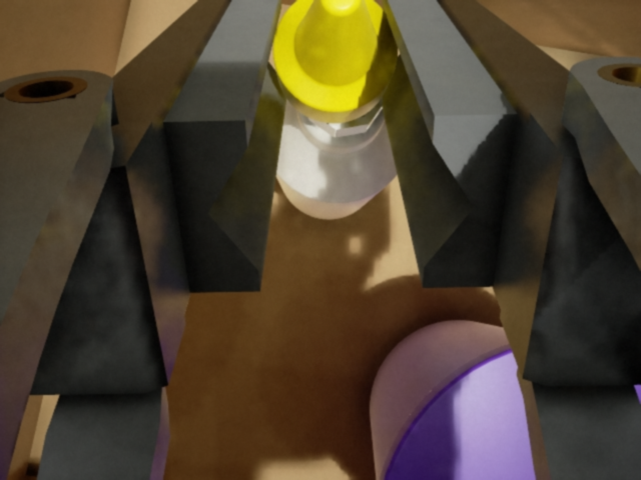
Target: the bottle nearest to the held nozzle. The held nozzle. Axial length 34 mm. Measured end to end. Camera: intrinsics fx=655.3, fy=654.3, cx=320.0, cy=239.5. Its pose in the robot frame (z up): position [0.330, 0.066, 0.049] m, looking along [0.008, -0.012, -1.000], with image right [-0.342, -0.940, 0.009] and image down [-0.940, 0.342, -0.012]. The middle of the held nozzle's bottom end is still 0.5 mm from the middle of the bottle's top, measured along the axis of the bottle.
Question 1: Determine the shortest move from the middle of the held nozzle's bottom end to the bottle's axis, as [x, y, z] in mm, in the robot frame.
[-3.8, -0.9, 0.0]
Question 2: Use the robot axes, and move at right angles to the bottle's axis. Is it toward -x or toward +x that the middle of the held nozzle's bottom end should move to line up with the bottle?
-x
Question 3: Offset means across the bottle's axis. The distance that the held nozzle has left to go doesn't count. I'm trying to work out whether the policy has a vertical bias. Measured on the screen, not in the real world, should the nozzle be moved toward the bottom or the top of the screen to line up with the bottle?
Bottom
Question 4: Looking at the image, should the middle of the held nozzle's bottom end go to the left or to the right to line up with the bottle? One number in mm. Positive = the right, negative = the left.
2
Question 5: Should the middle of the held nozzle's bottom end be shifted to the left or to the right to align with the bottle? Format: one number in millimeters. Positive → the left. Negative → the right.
-2
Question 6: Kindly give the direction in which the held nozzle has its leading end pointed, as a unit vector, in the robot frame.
[0.00, 0.00, -1.00]
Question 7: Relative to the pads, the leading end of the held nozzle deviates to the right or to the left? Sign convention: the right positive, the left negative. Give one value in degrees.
-1
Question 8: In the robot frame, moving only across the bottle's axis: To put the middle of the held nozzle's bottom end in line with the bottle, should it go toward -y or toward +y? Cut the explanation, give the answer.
-y
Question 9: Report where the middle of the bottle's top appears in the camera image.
(345, 86)
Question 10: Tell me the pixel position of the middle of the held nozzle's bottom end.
(333, 67)
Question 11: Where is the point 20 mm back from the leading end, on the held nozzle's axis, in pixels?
(337, 30)
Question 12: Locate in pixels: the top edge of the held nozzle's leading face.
(333, 11)
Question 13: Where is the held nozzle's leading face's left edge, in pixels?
(276, 67)
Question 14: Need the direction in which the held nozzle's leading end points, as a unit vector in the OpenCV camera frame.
[-0.01, 0.01, 1.00]
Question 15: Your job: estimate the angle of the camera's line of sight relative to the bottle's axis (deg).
14
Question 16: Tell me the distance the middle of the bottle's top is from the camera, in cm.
11.9 cm
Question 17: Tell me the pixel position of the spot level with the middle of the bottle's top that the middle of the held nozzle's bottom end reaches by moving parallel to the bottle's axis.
(333, 68)
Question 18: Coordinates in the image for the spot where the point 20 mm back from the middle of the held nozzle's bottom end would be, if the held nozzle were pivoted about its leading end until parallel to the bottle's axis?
(337, 29)
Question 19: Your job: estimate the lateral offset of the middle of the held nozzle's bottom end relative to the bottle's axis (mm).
4
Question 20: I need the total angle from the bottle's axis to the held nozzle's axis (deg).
0
